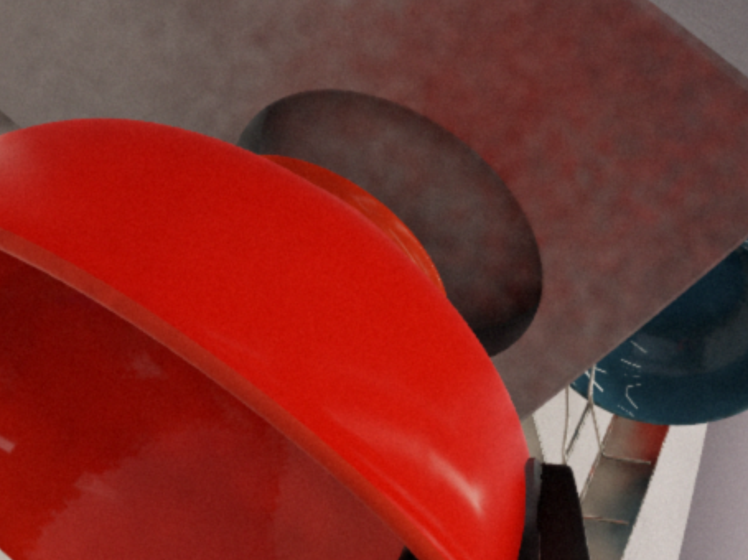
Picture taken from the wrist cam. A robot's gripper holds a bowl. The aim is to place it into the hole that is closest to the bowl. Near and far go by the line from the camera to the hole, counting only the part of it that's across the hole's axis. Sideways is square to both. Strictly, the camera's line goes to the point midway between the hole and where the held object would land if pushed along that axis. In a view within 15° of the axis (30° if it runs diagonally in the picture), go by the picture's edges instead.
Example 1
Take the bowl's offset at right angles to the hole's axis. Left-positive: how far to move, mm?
-5.0 mm
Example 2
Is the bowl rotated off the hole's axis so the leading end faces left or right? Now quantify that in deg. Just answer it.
0 deg
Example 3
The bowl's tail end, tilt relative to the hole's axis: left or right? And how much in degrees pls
0 deg
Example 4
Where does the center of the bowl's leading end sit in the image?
(317, 273)
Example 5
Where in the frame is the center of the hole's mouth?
(377, 240)
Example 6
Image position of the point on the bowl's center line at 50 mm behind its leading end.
(150, 497)
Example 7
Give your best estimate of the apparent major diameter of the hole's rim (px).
346 px
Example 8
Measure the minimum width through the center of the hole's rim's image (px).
229 px
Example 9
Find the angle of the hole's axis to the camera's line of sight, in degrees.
49 deg
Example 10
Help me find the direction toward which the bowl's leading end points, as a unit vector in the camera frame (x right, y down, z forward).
[0.38, -0.57, 0.73]
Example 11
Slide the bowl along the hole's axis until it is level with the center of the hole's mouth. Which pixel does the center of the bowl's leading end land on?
(354, 224)
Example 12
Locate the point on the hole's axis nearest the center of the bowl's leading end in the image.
(341, 290)
